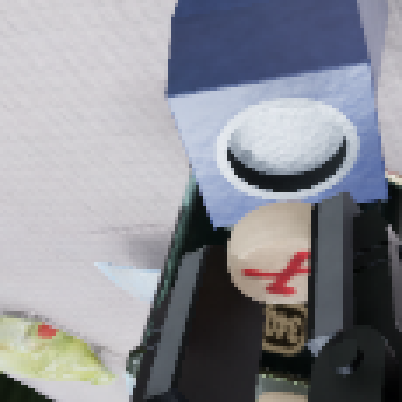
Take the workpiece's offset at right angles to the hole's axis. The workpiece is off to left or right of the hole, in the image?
Left
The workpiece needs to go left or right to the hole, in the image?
Right
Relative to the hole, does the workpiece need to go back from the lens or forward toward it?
Back from the lens, 3.5 mm.
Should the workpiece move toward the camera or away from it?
away
